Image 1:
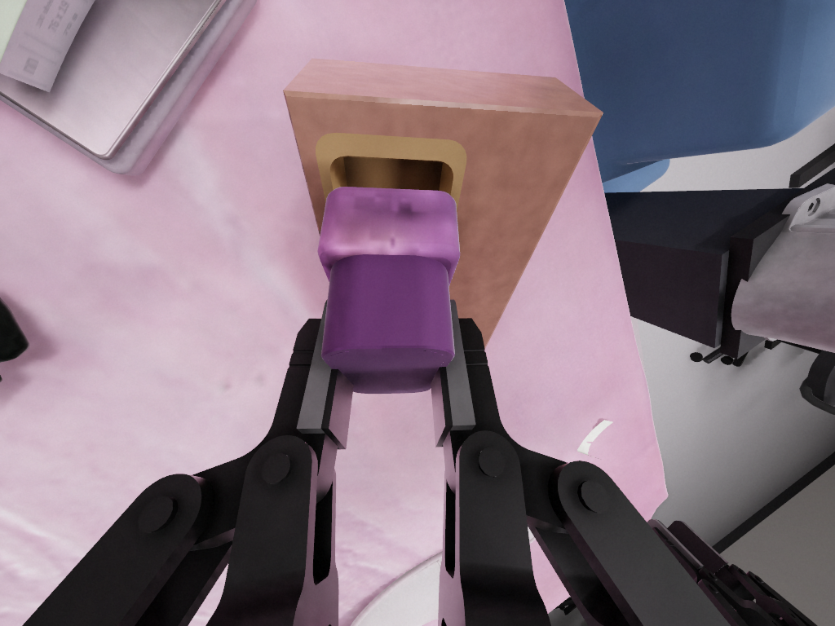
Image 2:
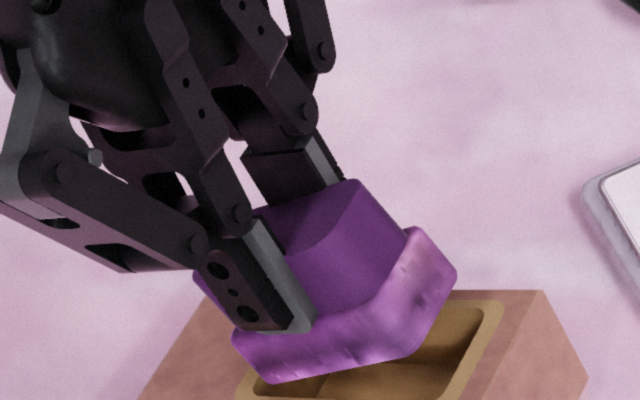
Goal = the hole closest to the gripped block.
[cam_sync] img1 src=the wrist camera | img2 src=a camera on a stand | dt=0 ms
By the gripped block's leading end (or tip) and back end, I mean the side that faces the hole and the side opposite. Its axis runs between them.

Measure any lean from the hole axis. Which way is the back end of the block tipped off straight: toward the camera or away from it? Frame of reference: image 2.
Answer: The back end is tipped away from the camera.
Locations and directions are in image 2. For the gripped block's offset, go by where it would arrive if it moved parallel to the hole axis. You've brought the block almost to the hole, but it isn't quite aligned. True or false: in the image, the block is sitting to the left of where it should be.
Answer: False
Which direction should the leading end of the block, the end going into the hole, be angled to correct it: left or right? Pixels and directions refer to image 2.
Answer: left
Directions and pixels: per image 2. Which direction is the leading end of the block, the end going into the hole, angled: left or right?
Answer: right
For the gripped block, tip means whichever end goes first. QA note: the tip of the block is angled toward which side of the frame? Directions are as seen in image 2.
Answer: Right
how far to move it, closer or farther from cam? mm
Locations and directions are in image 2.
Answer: farther, 3 mm
